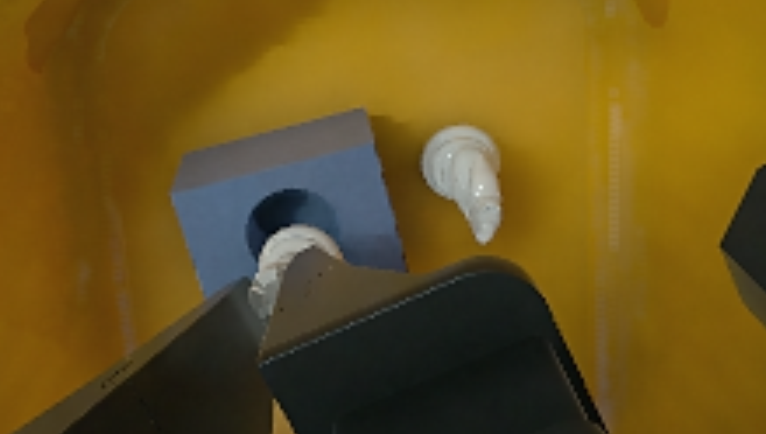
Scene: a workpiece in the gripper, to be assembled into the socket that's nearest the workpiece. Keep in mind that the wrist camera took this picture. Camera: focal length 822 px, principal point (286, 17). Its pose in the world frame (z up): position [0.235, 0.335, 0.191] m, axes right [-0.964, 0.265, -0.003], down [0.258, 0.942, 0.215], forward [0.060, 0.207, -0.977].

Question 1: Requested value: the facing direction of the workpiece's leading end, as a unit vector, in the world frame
[-0.08, 0.35, -0.93]

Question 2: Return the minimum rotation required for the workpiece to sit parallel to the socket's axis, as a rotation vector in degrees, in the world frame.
[-20, -5, 0]

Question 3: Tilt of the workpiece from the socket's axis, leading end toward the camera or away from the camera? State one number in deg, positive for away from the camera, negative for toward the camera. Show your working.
Leading end at (302, 268)
10 mm back along its center line: (294, 277)
If it were straight, that would be at (303, 293)
The difference has a component of 14.2 px toward the camera
At about 4.46 px/mm, that's 14.2 / 4.46 = 3.2 mm
Its rear end leans asin(3.2 / 10) = 19° that way, so its leading end points away from the camera
Final answer: 19

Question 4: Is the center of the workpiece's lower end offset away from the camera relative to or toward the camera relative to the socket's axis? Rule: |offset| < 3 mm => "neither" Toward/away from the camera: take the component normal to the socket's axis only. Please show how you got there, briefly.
Leading end at (302, 268), socket at (293, 233)
Gap along the axis ≈ 4.8 mm
Pushed straight in, it lands at (302, 257)
Its miss has a component of 23.9 px away from the camera
Scale that way ≈ 4.17 px/mm
Offset = 23.9 / 4.17 = 5.7 mm
Final answer: Away

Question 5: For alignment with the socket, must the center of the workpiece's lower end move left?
Yes
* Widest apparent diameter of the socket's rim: 96 px
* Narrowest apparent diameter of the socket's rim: 88 px
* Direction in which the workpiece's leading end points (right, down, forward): [0.18, 0.11, 0.98]
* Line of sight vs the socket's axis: 27 degrees
